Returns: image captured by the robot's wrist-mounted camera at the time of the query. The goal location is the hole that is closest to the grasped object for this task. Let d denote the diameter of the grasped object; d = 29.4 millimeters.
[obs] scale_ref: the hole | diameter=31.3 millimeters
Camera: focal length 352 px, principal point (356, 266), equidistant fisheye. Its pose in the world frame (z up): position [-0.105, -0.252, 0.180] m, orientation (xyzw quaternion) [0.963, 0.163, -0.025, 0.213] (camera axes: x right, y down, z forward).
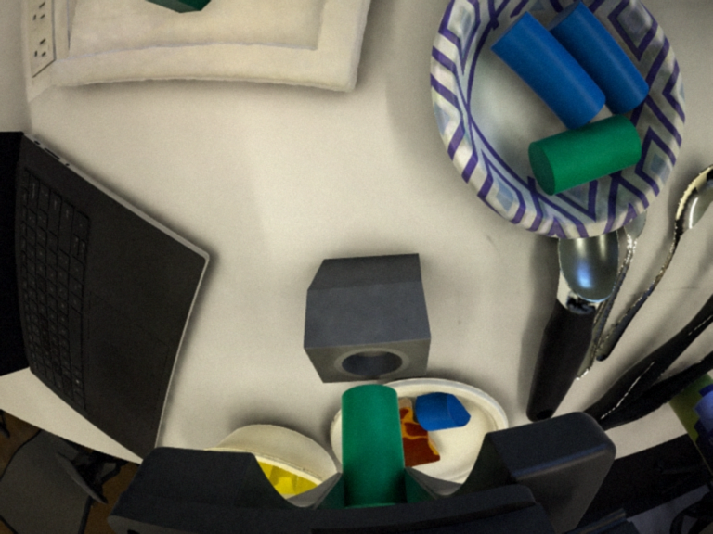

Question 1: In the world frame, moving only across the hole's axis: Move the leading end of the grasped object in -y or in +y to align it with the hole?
+y
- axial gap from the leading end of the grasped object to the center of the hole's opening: 13.9 mm

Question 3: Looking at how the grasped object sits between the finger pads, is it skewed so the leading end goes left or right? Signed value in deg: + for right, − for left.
+2
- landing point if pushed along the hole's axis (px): (368, 372)

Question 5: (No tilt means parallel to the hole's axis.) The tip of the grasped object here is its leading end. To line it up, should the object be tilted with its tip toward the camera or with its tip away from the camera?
Tilt it 7° with its tip toward the camera.
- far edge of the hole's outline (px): (372, 375)
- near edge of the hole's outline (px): (371, 351)

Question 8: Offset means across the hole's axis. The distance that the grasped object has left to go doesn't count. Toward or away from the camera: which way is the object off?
Away from the camera
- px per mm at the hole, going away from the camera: 0.8
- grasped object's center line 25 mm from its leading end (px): (371, 441)
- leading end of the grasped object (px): (369, 396)
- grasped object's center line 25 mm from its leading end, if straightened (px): (371, 442)
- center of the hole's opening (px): (372, 364)

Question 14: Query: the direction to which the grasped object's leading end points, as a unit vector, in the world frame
[-0.24, 0.27, -0.93]

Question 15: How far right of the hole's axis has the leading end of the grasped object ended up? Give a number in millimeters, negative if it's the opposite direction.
-2.2

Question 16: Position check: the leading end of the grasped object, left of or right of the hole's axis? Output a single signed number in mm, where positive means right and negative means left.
-2.2

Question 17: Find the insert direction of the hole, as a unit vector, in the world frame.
[-0.26, 0.39, -0.89]
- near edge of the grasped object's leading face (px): (368, 383)

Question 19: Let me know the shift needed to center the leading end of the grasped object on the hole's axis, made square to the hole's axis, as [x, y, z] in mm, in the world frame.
[-0.9, 10.0, 4.6]

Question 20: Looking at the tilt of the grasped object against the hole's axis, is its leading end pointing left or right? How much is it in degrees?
1° left

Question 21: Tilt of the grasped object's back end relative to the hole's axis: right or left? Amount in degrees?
1° right
